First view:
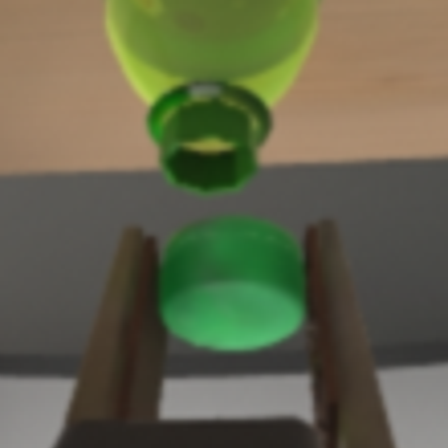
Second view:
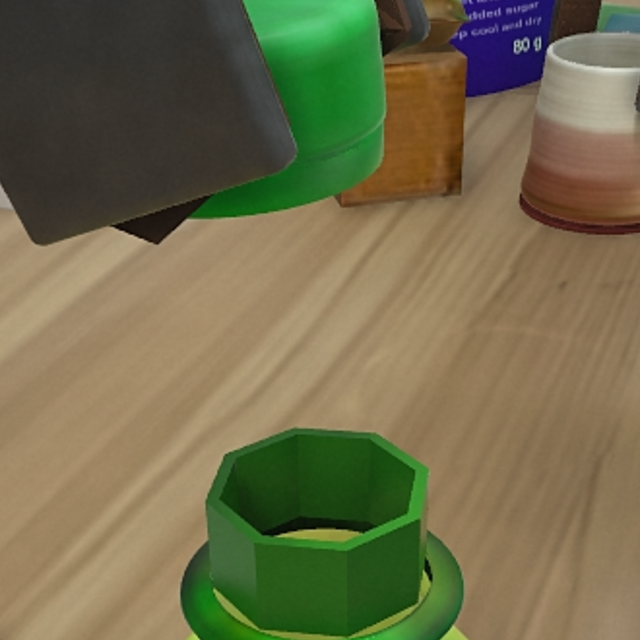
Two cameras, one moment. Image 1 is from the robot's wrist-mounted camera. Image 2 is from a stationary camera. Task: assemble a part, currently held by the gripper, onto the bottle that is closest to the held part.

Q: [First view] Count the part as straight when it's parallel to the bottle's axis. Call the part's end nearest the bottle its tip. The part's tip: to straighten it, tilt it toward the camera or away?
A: Toward, by 3°.
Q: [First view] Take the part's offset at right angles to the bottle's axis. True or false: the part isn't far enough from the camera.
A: True
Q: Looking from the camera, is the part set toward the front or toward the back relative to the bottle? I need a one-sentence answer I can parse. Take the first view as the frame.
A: It is set toward the front.
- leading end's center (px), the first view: (232, 257)
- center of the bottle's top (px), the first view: (209, 166)
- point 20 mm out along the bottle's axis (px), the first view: (208, 235)
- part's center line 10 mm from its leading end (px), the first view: (232, 297)
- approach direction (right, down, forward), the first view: [-0.04, -0.77, 0.64]
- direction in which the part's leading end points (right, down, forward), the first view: [-0.02, -0.73, 0.69]
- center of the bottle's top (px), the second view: (319, 484)
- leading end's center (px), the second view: (237, 163)
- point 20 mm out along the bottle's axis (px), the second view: (314, 314)
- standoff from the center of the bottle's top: 32.1 mm
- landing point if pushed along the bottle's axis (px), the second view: (254, 440)
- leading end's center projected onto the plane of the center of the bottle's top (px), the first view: (231, 139)
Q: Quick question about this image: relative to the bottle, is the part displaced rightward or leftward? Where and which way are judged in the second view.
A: It's displaced leftward.
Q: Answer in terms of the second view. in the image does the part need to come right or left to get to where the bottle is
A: right
